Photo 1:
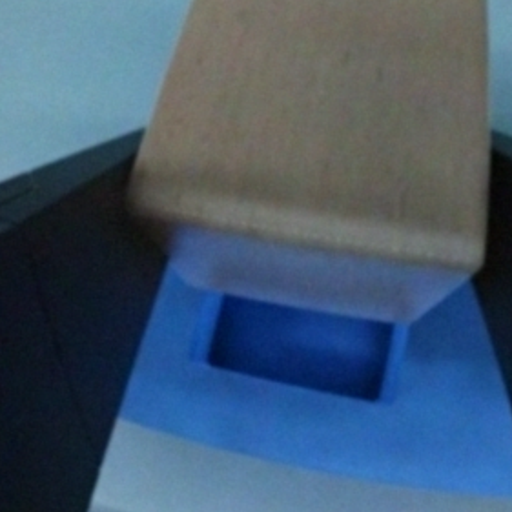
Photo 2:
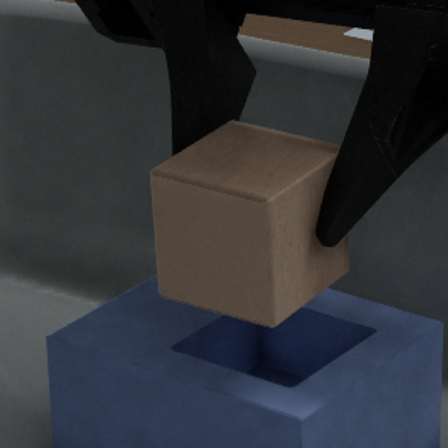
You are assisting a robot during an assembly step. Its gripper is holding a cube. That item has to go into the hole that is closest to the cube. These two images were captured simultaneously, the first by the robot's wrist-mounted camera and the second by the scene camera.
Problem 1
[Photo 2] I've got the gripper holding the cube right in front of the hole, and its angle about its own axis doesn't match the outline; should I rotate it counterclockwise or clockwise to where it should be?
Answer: Rotate it 2° clockwise.
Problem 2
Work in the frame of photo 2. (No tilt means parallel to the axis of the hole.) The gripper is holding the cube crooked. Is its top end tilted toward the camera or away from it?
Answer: toward
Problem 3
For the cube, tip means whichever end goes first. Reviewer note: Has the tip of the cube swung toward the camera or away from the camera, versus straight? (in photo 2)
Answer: The tip has swung 2° away from the camera.
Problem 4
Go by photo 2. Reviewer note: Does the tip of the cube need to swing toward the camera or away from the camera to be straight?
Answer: The tip needs to swing 2° toward the camera.
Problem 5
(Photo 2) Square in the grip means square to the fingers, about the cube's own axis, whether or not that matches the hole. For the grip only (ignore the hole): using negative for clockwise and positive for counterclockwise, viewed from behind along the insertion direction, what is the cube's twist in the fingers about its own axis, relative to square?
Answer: -10°
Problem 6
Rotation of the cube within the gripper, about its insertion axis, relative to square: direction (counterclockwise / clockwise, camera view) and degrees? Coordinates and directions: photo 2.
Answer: clockwise, 10°
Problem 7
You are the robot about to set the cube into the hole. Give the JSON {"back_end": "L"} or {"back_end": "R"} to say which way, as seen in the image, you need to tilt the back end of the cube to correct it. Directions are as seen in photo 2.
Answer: {"back_end": "R"}
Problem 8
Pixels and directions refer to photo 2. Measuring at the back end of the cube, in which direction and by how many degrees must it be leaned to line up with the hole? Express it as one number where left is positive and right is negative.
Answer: -2°
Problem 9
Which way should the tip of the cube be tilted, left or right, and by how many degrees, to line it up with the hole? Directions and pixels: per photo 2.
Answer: Left, 2 degrees
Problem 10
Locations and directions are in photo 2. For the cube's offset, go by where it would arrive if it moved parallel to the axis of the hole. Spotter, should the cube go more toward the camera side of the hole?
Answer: No
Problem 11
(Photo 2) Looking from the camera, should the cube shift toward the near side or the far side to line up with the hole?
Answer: Far side
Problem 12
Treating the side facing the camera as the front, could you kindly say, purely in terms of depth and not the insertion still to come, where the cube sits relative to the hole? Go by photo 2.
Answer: In front of it
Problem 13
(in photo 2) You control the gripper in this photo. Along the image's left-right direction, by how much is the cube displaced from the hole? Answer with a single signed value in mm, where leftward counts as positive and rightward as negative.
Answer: +6 mm
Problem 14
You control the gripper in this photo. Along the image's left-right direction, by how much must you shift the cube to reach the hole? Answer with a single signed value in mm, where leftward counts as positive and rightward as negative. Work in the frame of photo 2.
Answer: -6 mm
